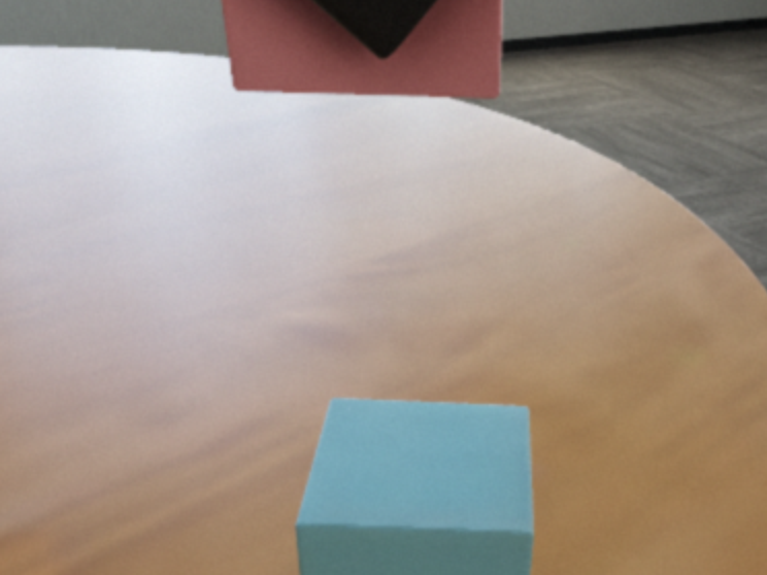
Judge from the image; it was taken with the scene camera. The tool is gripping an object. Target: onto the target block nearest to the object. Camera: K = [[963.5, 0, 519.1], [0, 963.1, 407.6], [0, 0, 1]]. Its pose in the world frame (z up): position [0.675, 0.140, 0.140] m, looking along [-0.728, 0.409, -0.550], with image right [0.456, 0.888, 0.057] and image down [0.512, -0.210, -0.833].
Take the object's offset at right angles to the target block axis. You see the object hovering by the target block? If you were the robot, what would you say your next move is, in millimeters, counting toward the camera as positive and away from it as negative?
+18 mm
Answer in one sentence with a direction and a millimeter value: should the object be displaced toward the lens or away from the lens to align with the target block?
It should be displaced 18 mm toward the lens.
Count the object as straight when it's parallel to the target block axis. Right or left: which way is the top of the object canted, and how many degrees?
Left, 2 degrees
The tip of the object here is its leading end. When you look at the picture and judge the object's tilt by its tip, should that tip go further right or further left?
The tip should go further left.
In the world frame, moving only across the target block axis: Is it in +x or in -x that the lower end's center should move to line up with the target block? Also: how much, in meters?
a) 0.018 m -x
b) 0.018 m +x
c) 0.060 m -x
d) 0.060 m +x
b
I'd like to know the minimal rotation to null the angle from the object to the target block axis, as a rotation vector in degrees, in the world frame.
[-1, 1, 0]
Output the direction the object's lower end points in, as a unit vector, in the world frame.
[0.01, 0.03, -1.00]
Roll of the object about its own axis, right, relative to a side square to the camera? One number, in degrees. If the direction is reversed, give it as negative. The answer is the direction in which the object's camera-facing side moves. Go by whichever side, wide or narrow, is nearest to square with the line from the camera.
-7
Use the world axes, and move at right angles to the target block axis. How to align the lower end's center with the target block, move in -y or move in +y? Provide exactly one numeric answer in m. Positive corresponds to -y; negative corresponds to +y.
0.002
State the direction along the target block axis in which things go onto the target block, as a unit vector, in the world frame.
[0.00, 0.00, -1.00]
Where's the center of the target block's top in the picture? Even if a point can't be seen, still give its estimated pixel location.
(423, 458)
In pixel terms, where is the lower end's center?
(381, 62)
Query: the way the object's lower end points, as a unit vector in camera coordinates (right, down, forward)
[-0.03, 0.83, 0.55]
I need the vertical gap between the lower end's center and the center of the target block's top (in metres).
0.049
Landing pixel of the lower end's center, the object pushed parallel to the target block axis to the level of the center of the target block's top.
(388, 390)
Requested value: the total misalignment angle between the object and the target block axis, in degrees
2
